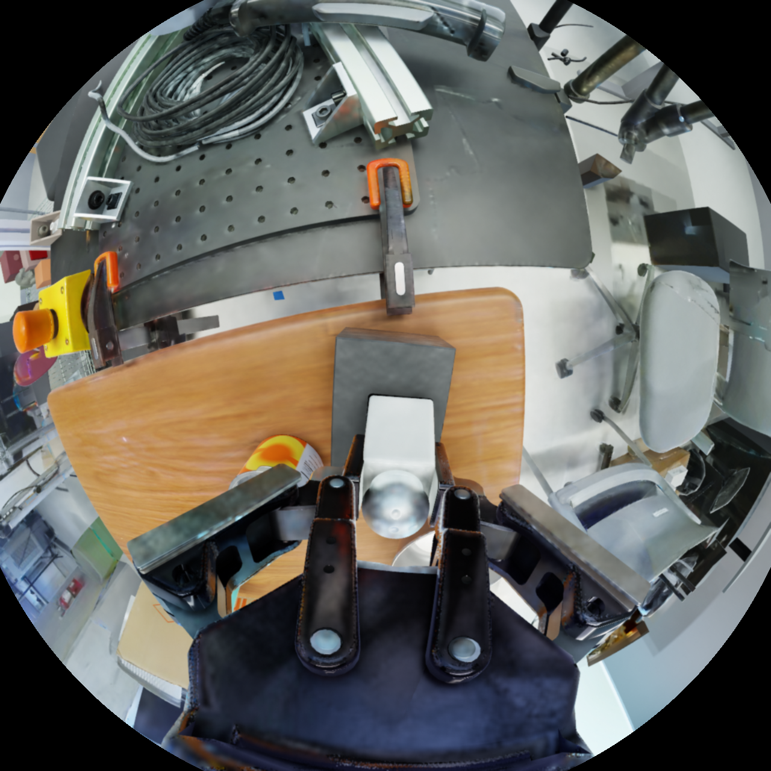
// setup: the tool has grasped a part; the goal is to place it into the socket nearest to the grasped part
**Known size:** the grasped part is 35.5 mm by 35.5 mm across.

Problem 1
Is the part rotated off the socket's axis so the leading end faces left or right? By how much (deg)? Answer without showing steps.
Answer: 6° right
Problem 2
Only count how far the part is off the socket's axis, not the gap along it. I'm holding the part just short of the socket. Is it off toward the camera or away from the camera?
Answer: It's off toward the camera.
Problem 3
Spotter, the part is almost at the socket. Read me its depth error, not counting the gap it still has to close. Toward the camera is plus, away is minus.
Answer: +2.4 mm
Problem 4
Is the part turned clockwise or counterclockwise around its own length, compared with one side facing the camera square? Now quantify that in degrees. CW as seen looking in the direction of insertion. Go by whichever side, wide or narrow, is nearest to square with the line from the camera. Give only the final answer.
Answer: 2° clockwise
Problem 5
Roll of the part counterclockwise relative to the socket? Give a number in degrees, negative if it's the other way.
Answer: 3
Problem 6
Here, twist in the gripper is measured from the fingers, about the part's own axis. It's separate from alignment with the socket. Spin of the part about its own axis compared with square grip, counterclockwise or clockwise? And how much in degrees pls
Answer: 2° counterclockwise
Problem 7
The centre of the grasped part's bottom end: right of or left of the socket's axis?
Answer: Right
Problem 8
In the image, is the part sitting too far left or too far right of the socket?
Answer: Right
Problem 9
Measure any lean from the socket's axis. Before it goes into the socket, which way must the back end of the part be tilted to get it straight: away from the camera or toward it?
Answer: The back end must be tilted 3° toward the camera.
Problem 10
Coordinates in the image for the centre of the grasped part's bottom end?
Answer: x=399, y=424
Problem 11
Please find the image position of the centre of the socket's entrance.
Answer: x=397, y=425
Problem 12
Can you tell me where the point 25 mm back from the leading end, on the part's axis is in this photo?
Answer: x=398, y=448
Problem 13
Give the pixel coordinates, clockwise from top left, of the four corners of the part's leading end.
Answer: x=369, y=394, x=433, y=398, x=426, y=452, x=368, y=447
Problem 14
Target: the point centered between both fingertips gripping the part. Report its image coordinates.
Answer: x=398, y=455
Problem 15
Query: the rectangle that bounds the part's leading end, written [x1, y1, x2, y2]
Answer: [368, 394, 433, 452]
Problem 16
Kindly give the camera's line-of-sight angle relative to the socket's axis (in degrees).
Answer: 26
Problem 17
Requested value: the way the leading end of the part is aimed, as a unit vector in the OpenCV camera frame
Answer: [0.06, -0.36, 0.93]
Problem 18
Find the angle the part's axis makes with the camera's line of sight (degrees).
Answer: 29
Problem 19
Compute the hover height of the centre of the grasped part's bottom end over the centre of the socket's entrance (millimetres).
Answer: 3.8
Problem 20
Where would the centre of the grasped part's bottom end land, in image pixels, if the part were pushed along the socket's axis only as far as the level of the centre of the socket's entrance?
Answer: x=398, y=422
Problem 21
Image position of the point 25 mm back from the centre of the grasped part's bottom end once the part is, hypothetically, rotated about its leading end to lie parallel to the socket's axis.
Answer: x=402, y=445
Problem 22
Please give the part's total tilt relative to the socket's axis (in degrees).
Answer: 6
